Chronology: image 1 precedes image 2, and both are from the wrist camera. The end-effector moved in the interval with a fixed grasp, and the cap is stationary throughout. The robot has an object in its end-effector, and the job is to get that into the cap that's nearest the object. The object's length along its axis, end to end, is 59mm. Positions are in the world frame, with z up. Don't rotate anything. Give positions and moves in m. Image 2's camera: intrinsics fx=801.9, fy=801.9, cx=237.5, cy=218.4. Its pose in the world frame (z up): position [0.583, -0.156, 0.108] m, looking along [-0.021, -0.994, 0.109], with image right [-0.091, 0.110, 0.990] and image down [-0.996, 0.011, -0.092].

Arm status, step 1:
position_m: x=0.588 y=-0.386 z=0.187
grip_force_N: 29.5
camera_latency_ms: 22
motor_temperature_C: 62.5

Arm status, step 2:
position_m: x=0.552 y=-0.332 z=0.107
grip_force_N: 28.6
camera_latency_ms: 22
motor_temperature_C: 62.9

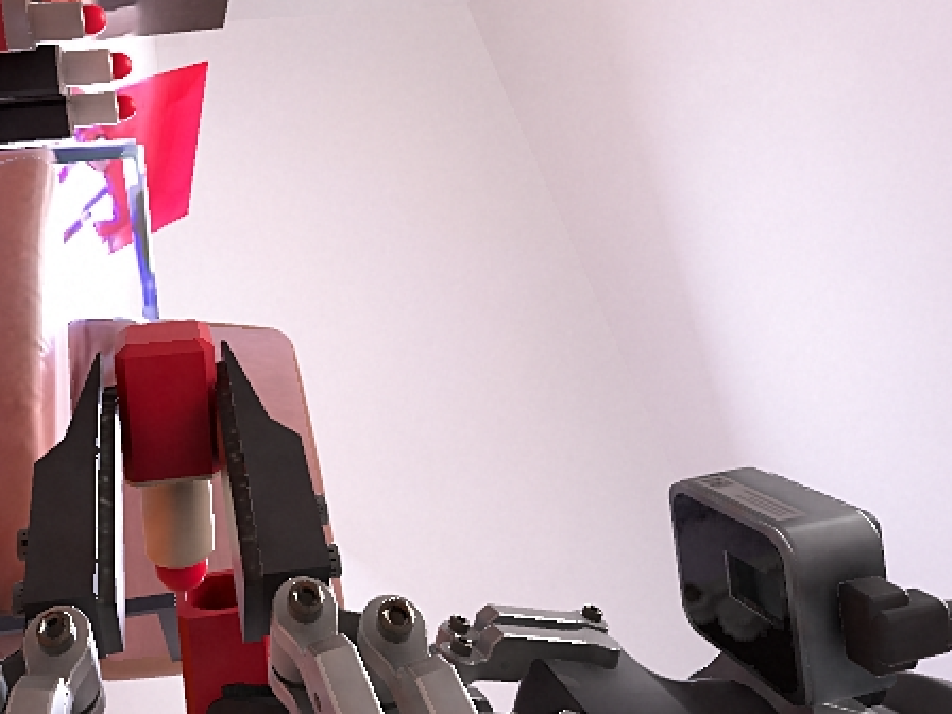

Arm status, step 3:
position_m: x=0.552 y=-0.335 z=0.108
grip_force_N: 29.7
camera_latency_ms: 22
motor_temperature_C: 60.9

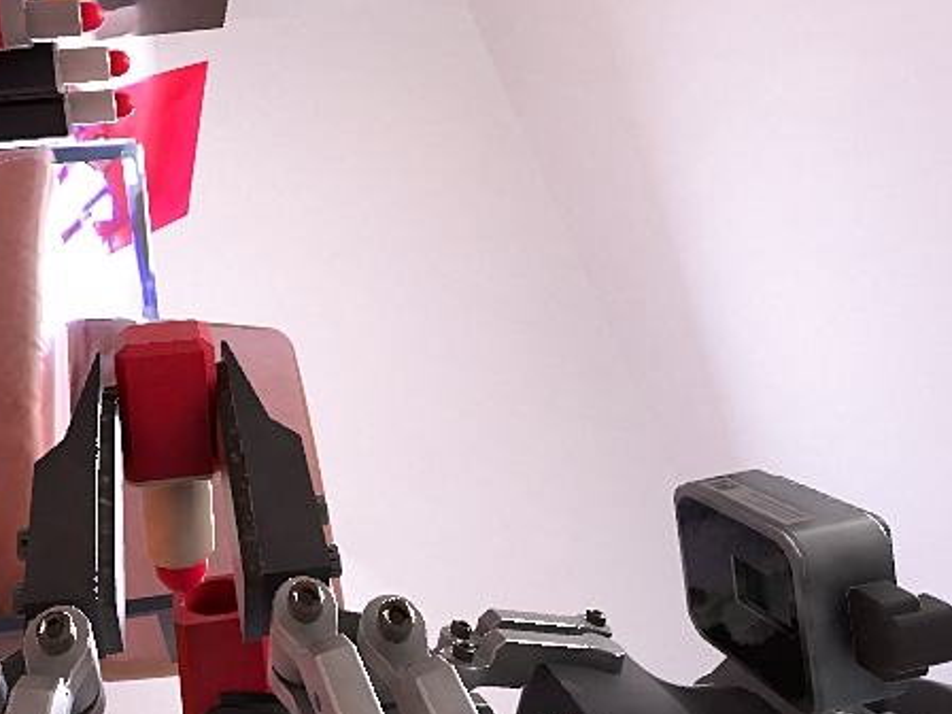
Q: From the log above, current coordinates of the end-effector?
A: x=0.552 y=-0.335 z=0.108
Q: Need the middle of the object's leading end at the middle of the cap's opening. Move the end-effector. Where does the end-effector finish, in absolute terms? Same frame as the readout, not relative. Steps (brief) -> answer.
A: Now at x=0.552 y=-0.335 z=0.108
Move by x=-0.003 y=0.000 z=0.008
x: 0.552 - 0.003 = 0.549
y: -0.335 + 0.000 = -0.335
z: 0.108 + 0.008 = 0.116
Answer: x=0.549 y=-0.335 z=0.116
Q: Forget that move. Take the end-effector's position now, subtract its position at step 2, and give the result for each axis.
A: x=0.000 y=-0.003 z=0.001
